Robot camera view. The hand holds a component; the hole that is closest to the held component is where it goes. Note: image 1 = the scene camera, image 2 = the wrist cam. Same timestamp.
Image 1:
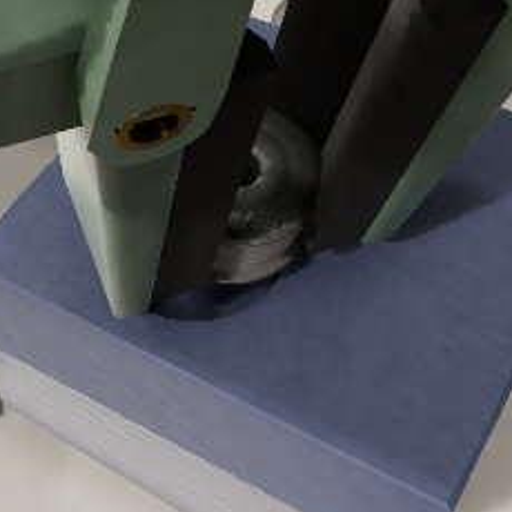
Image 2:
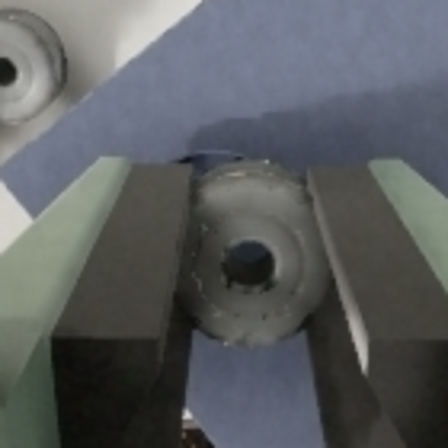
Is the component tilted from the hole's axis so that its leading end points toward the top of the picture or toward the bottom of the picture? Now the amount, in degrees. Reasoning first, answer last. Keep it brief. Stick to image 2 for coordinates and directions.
Leading end at [249, 240]
10 mm back along its center line: [250, 261]
If it were straight, that would be at [251, 244]
The difference has a component of 16.4 px toward the bottom of the picture
At about 8.14 px/mm, that's 16.4 / 8.14 = 2.0 mm
Its back end leans asin(2.0 / 10) = 12° that way, so its leading end points toward the top of the picture
So: 12° up

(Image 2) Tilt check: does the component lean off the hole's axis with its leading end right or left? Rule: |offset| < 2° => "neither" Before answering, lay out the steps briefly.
Leading end at [249, 240]
10 mm back along its center line: [250, 261]
If it were straight, that would be at [251, 244]
The difference has a component of 1.2 px left
At about 8.13 px/mm, that's 1.2 / 8.13 = 0.1 mm
Its back end leans asin(0.1 / 10) = 1° that way, so its leading end points right
So: neither

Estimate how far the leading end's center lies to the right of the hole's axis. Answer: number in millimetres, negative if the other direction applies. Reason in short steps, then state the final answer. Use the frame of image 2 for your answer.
Leading end at [249, 240], hole at [212, 240]
Gap along the axis ≈ 4.5 mm
Pushed straight in, it lands at [248, 238]
Its miss has a component of 35.6 px right
Scale that way ≈ 7.1 px/mm
Offset = 35.6 / 7.1 = 5.0 mm
So: 5.0
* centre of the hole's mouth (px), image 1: [192, 246]
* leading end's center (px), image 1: [227, 213]
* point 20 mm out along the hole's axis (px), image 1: [195, 141]
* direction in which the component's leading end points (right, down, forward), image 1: [-0.02, 0.45, 0.89]
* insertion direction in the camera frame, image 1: [0.03, 0.61, 0.79]
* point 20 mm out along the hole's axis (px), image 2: [209, 249]
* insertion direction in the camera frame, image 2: [-0.01, -0.14, 0.99]
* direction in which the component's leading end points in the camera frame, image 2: [0.01, -0.33, 0.94]
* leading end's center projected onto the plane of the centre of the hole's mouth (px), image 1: [225, 235]
